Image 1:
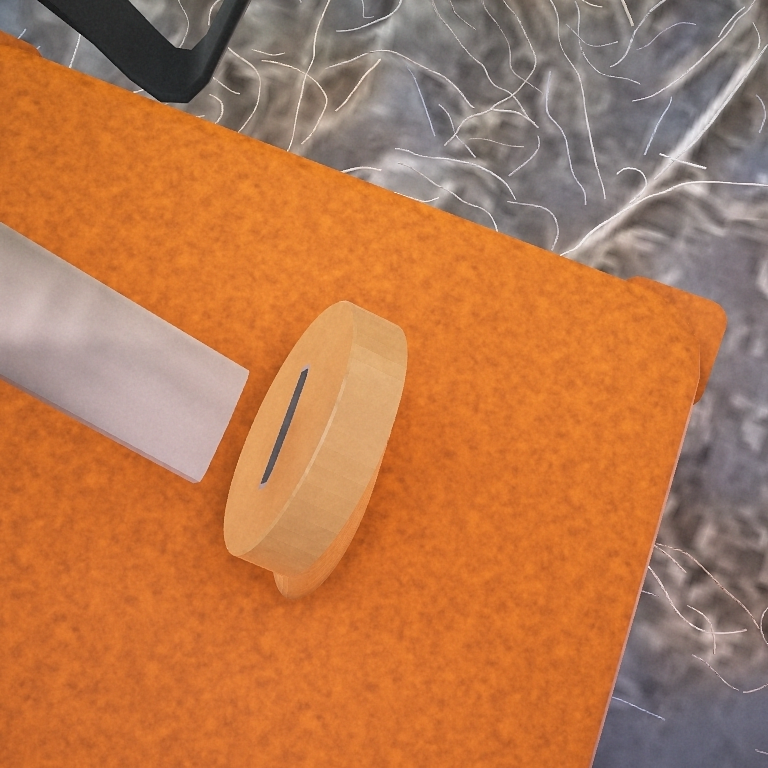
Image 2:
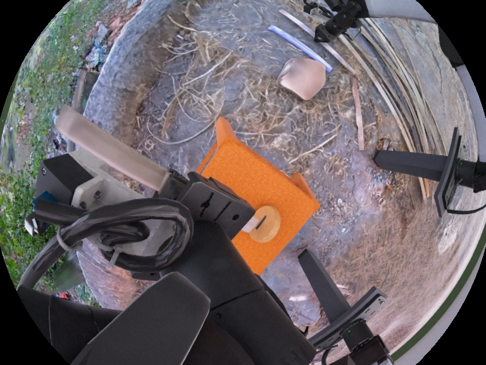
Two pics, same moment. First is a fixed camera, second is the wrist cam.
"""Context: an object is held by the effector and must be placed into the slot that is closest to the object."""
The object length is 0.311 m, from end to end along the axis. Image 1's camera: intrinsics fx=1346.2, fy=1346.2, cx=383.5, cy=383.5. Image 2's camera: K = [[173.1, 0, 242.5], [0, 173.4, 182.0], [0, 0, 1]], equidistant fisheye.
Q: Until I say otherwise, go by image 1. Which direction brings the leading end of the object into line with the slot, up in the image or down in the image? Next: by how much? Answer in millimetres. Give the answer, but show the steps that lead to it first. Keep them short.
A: Leading end at [223, 426], slot at [285, 425]
Gap along the axis ≈ 15.5 mm
Pushed straight in, it lands at [284, 453]
Its miss has a component of 26.7 px down in the image
Scale that way ≈ 4.34 px/mm
Offset = 26.7 / 4.34 = 6.2 mm
=> Up, 6.2 mm

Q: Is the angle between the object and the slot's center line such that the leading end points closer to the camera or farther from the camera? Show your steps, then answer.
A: If it were straight, the object would be seen about 78° from end-on
It's seen about 71° from end-on
Its rear end leans 78 - 71 = 7° closer to the camera, so its leading end points farther from the camera
=> Farther

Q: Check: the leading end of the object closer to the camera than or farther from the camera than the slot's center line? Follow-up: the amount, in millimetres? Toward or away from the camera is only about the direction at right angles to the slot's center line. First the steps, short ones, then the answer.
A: Image 1: leading end at [223, 426], slot at [285, 425]
Image 2: leading end at [253, 226], slot at [261, 222]
Let g be the gap along the axis, d the offset away from image 1's camera, and s the offset downward in image 1
s ≈ 6.2 mm
In image 1 it looks 12.5 mm out along the axis: 0.97 g + 0.25 d = 12.5
In image 2 it looks 10.8 mm across the axis (down is positive): -0.57 d + 0.82 s = 10.8
Solving: g = 15.5 mm, d = -10.0 mm
=> Closer, 10.0 mm

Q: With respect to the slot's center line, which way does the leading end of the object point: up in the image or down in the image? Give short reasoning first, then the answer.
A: Leading end at [223, 426]
50 mm back along its center line: [27, 311]
If it were straight, that would be at [12, 332]
The difference has a component of 24.5 px up in the image
At about 4.76 px/mm, that's 24.5 / 4.76 = 5.1 mm
Its rear end leans asin(5.1 / 50) = 6° that way, so its leading end points down in the image
=> Down
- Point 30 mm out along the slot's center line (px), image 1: [169, 372]
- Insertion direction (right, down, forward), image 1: [0.86, 0.41, 0.30]
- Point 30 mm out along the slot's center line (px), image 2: [248, 216]
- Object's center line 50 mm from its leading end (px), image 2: [232, 216]
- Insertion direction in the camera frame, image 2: [0.76, 0.46, 0.46]
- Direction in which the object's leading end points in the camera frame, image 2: [0.66, 0.45, 0.60]
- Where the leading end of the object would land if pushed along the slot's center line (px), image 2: [259, 229]
